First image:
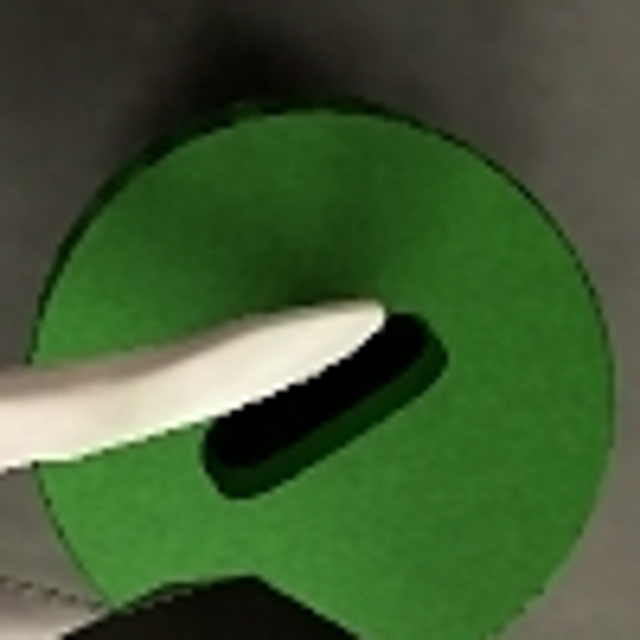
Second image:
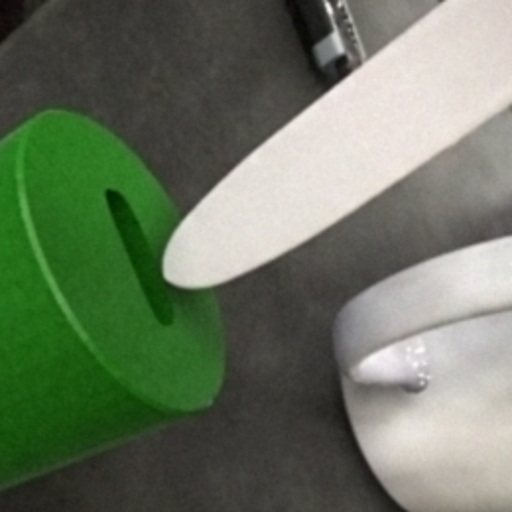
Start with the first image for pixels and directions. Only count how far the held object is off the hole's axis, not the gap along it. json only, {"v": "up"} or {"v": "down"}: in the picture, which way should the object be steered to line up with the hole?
{"v": "down"}

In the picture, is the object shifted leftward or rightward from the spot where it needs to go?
It's shifted rightward.

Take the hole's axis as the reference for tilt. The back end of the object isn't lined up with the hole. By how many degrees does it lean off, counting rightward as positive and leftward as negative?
-12°

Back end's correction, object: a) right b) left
a
